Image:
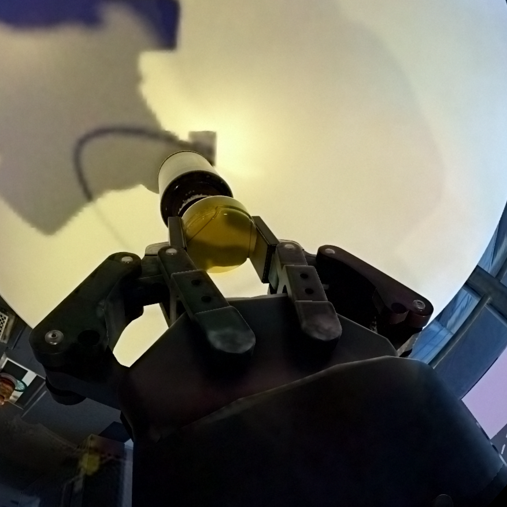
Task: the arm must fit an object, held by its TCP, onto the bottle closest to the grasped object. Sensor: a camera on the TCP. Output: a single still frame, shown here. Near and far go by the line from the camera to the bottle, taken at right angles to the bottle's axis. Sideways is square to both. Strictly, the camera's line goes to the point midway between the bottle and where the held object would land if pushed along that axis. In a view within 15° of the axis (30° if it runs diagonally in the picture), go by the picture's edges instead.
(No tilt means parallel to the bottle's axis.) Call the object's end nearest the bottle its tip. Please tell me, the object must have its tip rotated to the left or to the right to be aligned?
To the left.
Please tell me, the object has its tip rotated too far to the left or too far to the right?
Too far to the right.
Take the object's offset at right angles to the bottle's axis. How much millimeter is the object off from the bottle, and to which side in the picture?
4.8 mm to the right
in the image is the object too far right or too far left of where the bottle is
too far right
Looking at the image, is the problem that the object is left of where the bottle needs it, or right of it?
It's right of it.
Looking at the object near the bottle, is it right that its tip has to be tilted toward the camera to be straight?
No
